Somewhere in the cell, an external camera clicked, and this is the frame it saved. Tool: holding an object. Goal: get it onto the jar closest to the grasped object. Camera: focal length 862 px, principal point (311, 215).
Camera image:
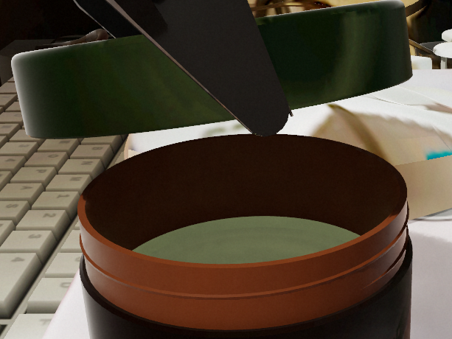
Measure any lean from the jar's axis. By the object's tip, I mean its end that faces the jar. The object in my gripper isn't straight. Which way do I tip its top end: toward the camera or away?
Toward the camera.
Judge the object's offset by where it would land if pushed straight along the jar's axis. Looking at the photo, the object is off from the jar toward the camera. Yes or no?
Yes
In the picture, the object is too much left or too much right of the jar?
Too much left
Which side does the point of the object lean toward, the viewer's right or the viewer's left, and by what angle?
The viewer's right, 5°
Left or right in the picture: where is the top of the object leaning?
Left
